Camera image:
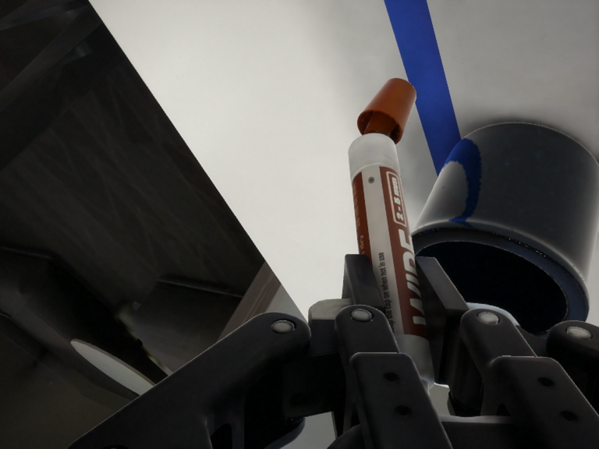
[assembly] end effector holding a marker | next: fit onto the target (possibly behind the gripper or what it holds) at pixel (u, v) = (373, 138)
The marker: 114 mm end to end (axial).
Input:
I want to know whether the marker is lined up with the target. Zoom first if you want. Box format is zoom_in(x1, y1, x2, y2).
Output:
zoom_in(310, 120, 430, 240)
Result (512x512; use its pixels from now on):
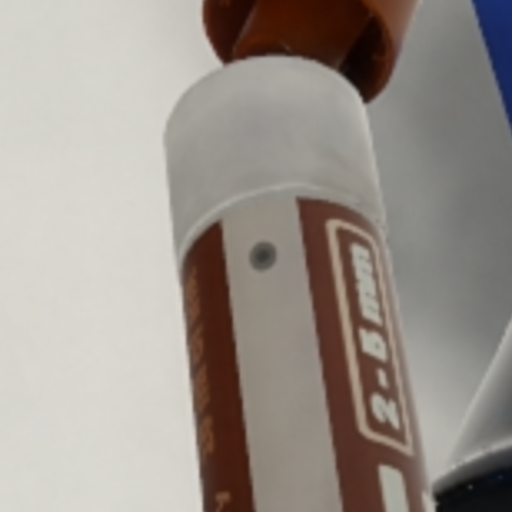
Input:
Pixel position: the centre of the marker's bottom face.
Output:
(264, 131)
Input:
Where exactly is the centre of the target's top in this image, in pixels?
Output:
(273, 77)
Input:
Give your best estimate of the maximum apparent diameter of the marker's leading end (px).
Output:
205 px
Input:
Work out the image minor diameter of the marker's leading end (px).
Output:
147 px
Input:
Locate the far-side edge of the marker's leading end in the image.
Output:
(233, 201)
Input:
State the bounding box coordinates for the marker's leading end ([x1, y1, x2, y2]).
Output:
[163, 53, 366, 203]
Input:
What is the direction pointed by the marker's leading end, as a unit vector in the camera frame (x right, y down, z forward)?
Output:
[-0.01, -0.77, 0.63]
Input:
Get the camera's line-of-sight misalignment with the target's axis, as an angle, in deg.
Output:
48 degrees
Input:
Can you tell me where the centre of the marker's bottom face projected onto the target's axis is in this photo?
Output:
(244, 128)
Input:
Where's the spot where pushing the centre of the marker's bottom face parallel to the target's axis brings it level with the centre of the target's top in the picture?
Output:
(293, 80)
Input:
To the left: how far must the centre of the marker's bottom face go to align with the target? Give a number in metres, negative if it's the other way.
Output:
0.0017
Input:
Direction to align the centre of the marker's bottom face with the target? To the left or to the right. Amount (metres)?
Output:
Left, 0.0017 m
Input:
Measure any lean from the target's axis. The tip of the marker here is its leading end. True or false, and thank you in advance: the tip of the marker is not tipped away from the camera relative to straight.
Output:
False
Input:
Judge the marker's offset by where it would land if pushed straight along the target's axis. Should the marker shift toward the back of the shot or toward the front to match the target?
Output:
Toward the back
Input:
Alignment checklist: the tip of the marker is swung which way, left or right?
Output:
left
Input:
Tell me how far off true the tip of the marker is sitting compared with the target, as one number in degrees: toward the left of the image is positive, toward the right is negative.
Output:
25°
